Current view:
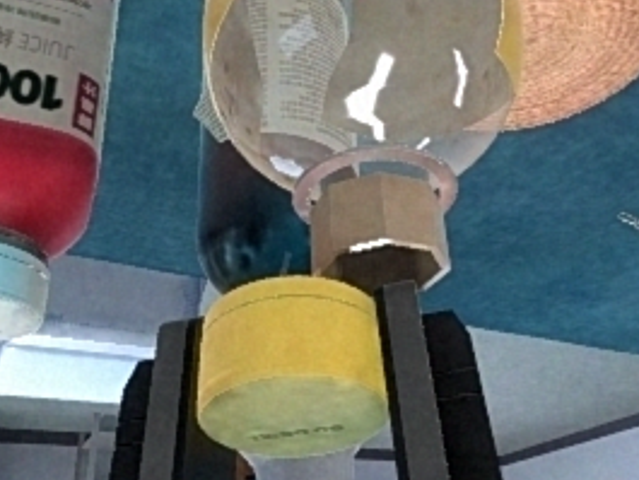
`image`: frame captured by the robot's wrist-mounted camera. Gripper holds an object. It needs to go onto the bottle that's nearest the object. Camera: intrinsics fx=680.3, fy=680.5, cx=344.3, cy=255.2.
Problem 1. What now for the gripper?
Tilt the object's back end 10 degrees away from the camera, pivoting on its leading end. Shift the object 16 mm right and 3 mm away from the camera. Then guide it straight on.
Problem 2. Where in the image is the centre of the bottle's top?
[381, 272]
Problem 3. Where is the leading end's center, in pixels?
[294, 327]
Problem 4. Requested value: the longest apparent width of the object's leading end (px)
179 px
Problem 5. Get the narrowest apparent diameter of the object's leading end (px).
96 px
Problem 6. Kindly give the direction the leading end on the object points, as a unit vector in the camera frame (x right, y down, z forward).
[-0.06, -0.79, 0.61]
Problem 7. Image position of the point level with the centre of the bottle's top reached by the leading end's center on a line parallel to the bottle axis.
[293, 269]
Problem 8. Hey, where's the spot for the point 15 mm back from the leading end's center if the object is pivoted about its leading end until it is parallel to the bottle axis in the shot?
[296, 415]
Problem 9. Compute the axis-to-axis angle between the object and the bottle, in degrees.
10 degrees
